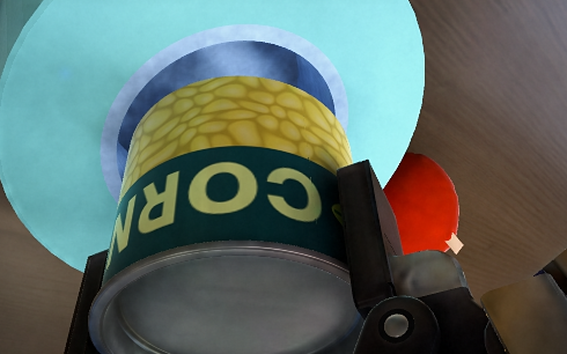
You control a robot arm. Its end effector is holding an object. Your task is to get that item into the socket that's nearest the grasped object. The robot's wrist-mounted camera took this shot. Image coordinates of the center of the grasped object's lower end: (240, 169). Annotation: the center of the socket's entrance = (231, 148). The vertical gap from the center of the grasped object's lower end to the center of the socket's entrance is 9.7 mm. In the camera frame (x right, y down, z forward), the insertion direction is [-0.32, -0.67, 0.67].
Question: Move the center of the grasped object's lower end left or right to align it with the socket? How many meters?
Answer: right, 0.0003 m
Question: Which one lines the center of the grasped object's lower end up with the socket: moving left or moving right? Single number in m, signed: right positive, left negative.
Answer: +0.0003
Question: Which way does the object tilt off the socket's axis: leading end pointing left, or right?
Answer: right
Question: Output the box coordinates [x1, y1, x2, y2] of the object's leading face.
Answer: [129, 74, 350, 239]
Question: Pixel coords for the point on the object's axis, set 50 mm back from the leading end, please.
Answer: (240, 316)
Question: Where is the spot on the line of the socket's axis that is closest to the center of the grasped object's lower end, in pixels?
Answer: (241, 167)
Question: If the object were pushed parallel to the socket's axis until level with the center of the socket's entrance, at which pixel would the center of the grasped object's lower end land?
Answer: (231, 149)
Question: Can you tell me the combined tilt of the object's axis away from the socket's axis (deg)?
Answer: 18°
